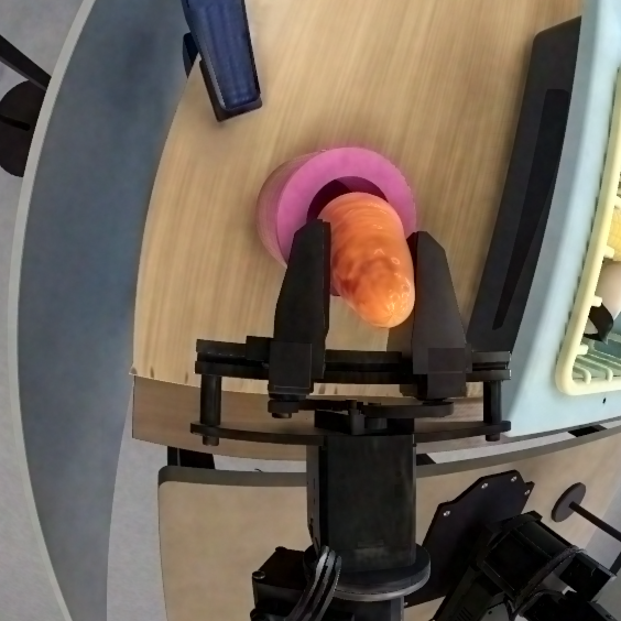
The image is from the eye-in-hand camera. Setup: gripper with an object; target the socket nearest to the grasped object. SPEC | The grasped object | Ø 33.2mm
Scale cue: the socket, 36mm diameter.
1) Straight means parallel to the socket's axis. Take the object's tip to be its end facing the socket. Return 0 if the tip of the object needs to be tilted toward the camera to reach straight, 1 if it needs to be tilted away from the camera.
0
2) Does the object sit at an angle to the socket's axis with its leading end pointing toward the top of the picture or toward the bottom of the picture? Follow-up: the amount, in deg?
16.8° up
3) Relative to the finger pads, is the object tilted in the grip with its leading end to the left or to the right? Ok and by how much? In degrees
1.3° left
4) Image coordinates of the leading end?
(355, 231)
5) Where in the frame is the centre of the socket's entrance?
(350, 222)
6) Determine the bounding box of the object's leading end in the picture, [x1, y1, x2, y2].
[313, 191, 396, 269]
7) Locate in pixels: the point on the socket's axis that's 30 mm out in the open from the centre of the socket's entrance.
(385, 231)
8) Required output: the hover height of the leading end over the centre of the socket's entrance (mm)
5.9
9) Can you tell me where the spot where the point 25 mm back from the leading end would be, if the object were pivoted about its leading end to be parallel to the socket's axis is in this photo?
(385, 240)
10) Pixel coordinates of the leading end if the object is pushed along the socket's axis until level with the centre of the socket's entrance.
(349, 230)
